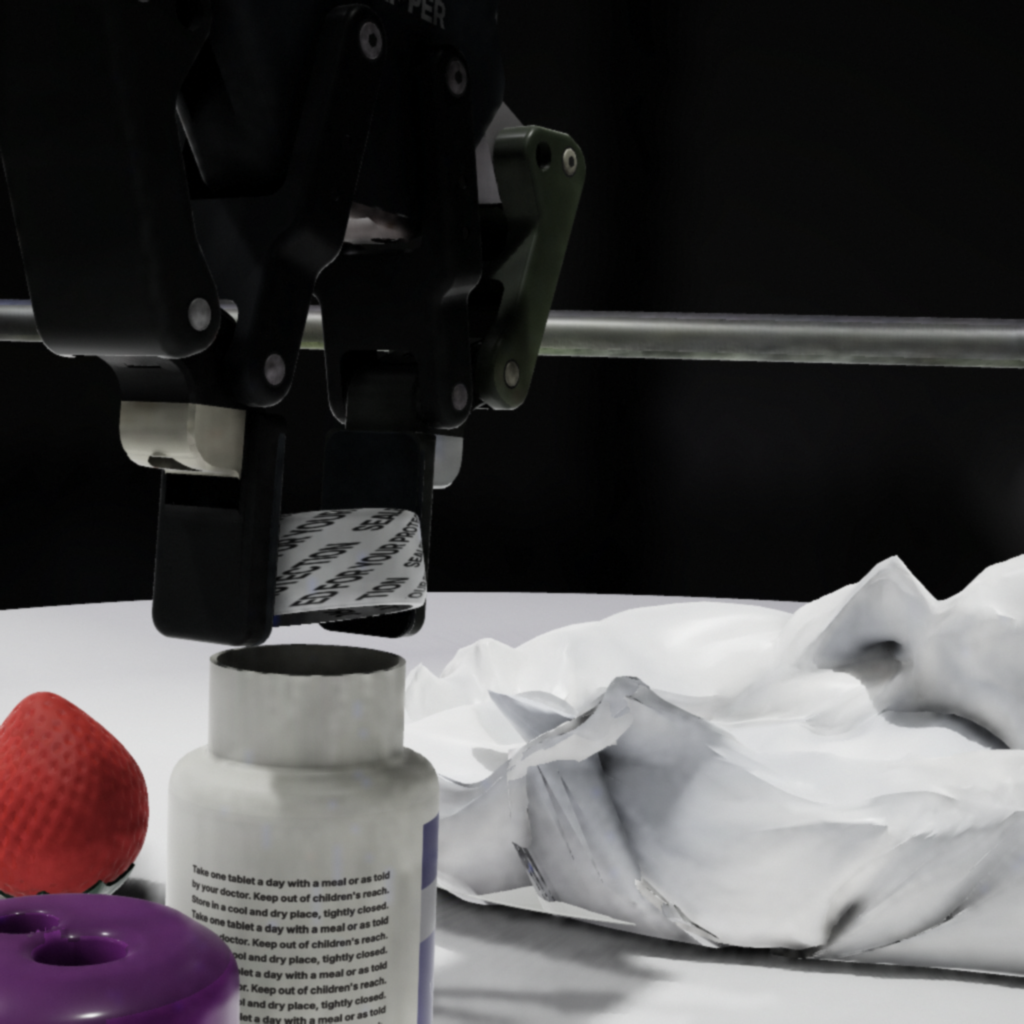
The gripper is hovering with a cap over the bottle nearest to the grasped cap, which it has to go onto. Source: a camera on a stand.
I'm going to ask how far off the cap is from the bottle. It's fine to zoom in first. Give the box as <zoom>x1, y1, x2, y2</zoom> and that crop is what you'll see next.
<zoom>60, 440, 430, 810</zoom>
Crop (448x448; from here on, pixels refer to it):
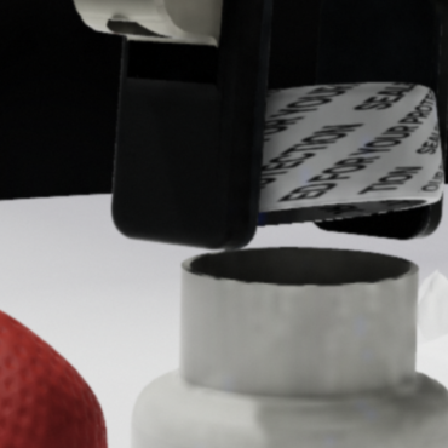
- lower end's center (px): (309, 214)
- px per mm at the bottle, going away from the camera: 1.2
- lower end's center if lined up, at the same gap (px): (301, 219)
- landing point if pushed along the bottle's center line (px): (308, 259)
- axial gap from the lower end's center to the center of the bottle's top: 6.6 mm

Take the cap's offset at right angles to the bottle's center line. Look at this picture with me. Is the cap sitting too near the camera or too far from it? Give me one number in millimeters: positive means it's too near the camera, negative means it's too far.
-5.2 mm
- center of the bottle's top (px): (300, 265)
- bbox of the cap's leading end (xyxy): [172, 197, 443, 231]

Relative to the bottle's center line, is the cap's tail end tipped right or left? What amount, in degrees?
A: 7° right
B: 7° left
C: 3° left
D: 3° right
B
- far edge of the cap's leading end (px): (312, 222)
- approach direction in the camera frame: [-0.03, 1.00, 0.07]

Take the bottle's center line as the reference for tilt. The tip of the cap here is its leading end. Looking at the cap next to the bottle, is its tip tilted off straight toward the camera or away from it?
Its tip is tilted off toward the camera.
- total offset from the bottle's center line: 5.3 mm
